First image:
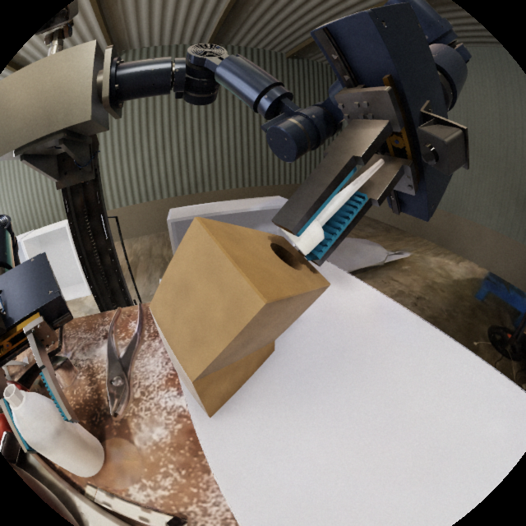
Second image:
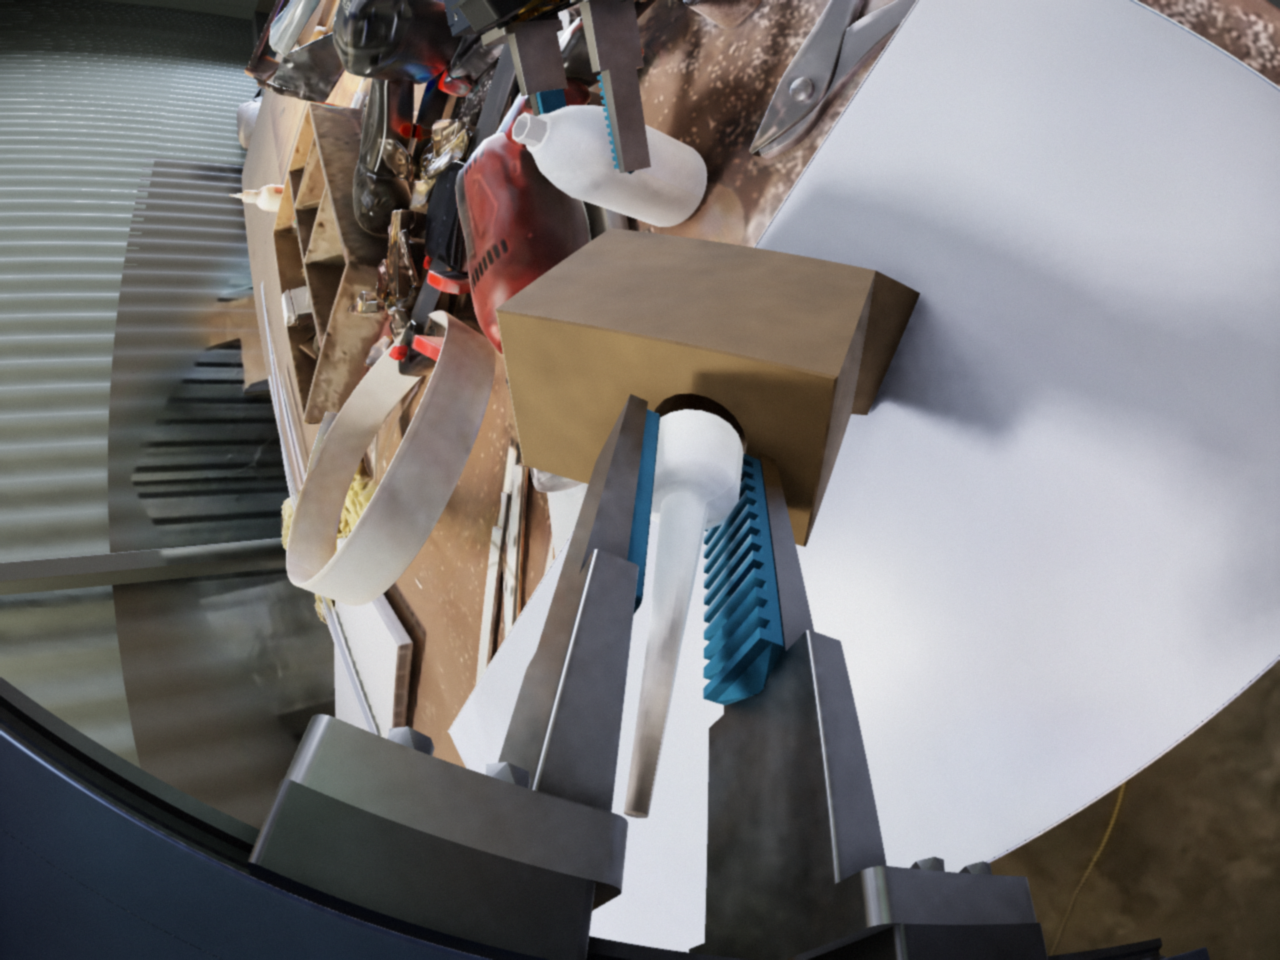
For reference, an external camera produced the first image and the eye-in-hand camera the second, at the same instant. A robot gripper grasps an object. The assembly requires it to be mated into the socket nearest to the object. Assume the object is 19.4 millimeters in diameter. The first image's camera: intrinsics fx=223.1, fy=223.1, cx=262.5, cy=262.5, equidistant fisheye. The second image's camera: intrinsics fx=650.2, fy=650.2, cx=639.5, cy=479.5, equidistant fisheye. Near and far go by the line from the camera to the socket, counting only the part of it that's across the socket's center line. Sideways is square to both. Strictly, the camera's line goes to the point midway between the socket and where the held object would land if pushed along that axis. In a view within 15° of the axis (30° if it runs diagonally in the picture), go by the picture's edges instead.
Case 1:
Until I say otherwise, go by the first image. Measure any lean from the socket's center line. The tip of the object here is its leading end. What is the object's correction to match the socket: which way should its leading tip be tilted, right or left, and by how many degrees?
Right, 9 degrees

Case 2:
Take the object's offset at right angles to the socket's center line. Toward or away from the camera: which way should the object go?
Toward the camera

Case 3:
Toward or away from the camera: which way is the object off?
Away from the camera

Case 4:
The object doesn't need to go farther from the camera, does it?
No, it doesn't.

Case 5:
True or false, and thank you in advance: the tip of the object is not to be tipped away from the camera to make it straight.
False

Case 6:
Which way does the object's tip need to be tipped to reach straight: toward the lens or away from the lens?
Away from the lens, by 14°.

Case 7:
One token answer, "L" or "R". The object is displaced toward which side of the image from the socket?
L

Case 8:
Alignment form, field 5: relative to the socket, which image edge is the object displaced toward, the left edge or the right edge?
Left edge

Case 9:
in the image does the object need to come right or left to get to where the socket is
right
